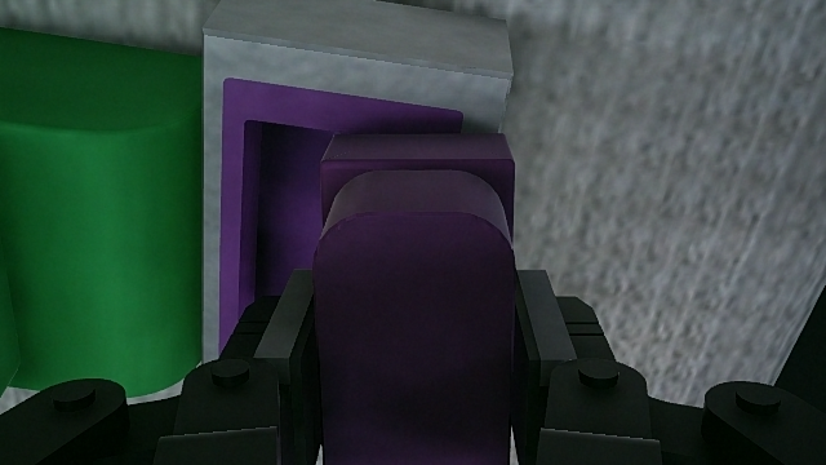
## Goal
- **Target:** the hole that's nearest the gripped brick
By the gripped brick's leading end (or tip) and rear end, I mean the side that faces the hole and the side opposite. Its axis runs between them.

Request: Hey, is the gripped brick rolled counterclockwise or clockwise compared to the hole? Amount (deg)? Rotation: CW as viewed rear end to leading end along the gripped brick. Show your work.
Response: Across its leading end, its midline runs from (338, 296) to (502, 296)
Matched to the hole, that would run from (339, 284) to (501, 308)
So it's rolled about 9° counterclockwise
Final answer: counterclockwise, 9°
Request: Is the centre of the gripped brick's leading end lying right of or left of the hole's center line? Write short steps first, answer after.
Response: Leading end at (420, 296), hole at (325, 279)
Gap along the axis ≈ 8.4 mm
Pushed straight in, it lands at (421, 270)
Its miss has a component of 94.2 px right
Scale that way ≈ 5.07 px/mm
Offset = 94.2 / 5.07 = 18.6 mm
Final answer: right
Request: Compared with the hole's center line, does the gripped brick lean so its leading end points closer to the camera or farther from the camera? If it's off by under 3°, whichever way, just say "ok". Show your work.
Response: If it were straight, the gripped brick would be seen about 38° from end-on
It's seen about 24° from end-on
Its rear end leans 38 - 24 = 14° closer to the camera, so its leading end points farther from the camera
Final answer: farther
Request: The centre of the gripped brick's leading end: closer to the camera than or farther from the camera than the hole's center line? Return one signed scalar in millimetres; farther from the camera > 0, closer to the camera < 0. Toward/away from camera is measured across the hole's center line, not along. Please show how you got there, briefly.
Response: Leading end at (420, 296), hole at (325, 279)
Gap along the axis ≈ 8.4 mm
Pushed straight in, it lands at (421, 270)
Its miss has a component of 22.1 px closer to the camera
Scale that way ≈ 4.06 px/mm
Offset = 22.1 / 4.06 = 5.4 mm
Final answer: -5.4
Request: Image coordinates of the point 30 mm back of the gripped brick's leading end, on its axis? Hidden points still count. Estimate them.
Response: (417, 375)
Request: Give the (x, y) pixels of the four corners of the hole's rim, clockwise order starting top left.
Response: (244, 118), (436, 146), (390, 408), (235, 388)
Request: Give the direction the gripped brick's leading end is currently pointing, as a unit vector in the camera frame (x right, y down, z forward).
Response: [0.02, -0.34, 0.94]
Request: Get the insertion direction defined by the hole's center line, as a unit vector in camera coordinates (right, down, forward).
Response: [0.04, -0.56, 0.83]
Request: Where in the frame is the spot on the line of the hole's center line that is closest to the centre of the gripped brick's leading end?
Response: (320, 306)
